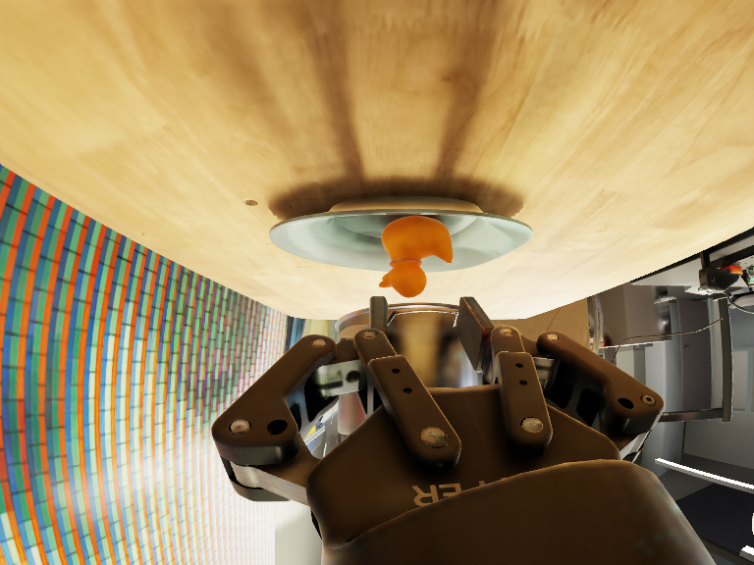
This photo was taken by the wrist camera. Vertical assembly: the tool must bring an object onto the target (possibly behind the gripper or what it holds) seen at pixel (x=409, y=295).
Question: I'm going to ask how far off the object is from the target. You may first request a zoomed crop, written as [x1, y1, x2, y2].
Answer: [240, 210, 490, 460]
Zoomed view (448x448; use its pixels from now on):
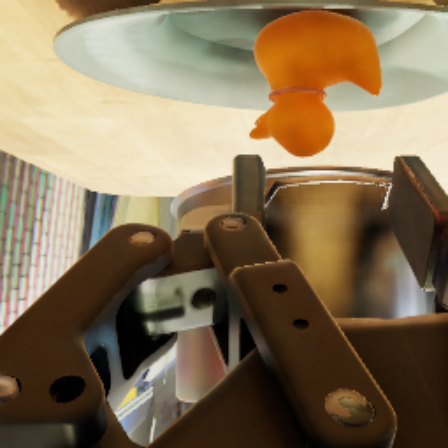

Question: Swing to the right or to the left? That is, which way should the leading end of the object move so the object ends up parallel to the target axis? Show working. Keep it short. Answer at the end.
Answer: Leading end at [303, 207]
20 mm back along its center line: [305, 261]
If it were straight, that would be at [303, 262]
The difference has a component of 2.1 px to the right
At about 2.8 px/mm, that's 2.1 / 2.8 = 0.8 mm
Its back end leans asin(0.8 / 20) = 2° that way, so its leading end points to the left
So: right

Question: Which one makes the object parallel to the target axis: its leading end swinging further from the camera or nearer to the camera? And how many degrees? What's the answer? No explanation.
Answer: nearer, 10 degrees
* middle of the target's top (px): [303, 153]
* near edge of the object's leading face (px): [302, 163]
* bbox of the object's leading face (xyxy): [170, 163, 435, 236]
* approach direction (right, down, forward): [0.01, -0.98, 0.22]
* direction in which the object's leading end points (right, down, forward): [-0.01, -0.92, 0.38]
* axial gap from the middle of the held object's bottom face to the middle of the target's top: 19.9 mm
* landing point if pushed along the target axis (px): [303, 153]
